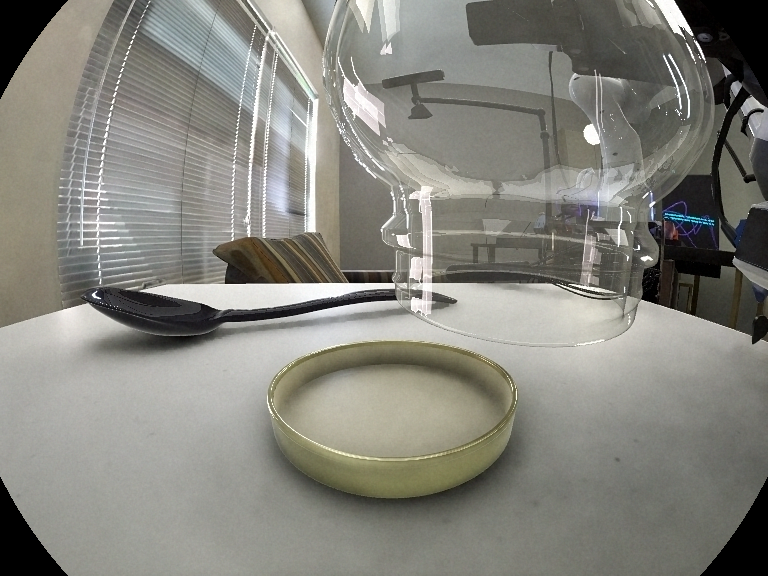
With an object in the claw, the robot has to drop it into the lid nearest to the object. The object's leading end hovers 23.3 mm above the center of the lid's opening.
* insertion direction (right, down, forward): [0.01, 0.99, 0.15]
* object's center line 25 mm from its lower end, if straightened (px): (517, 191)
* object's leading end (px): (516, 295)
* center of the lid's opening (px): (392, 379)
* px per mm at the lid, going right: 3.7
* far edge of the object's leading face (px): (499, 270)
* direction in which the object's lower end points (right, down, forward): [0.02, 0.96, 0.26]
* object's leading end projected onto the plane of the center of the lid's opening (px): (506, 383)

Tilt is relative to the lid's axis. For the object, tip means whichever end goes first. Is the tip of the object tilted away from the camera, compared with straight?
Yes

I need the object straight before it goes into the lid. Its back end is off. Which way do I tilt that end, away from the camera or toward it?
Away from the camera.
